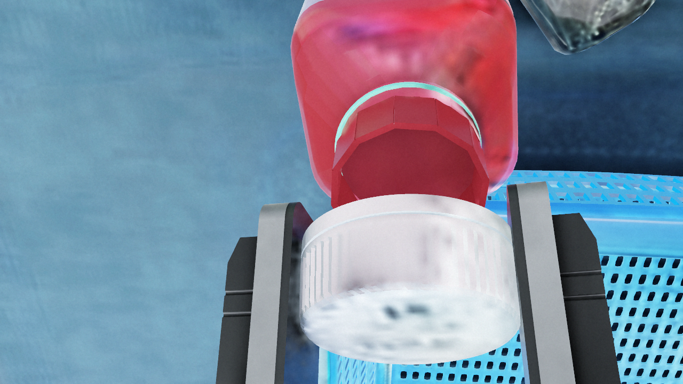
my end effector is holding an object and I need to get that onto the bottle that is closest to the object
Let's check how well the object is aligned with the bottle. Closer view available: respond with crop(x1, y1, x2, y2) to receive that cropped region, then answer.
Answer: crop(250, 54, 580, 384)
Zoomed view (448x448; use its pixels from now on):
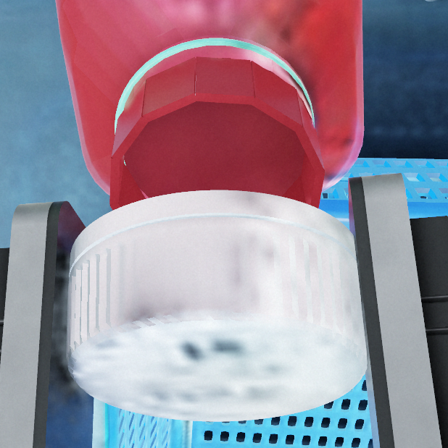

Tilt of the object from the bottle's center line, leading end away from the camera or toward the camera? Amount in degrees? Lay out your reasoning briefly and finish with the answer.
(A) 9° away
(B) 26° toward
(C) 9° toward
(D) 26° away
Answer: Leading end at (212, 264)
10 mm back along its center line: (214, 330)
If it were straight, that would be at (213, 310)
The difference has a component of 25.7 px away from the camera
At about 5.8 px/mm, that's 25.7 / 5.8 = 4.4 mm
Its tail end leans asin(4.4 / 10) = 26° that way, so its leading end points toward the camera
=> B

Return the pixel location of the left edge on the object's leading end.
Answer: (71, 266)

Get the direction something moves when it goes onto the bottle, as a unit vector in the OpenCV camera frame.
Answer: [0.07, -0.53, 0.84]

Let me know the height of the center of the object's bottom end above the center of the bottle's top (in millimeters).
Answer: 20.2

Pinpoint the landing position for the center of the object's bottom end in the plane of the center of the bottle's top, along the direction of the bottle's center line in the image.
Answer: (211, 187)
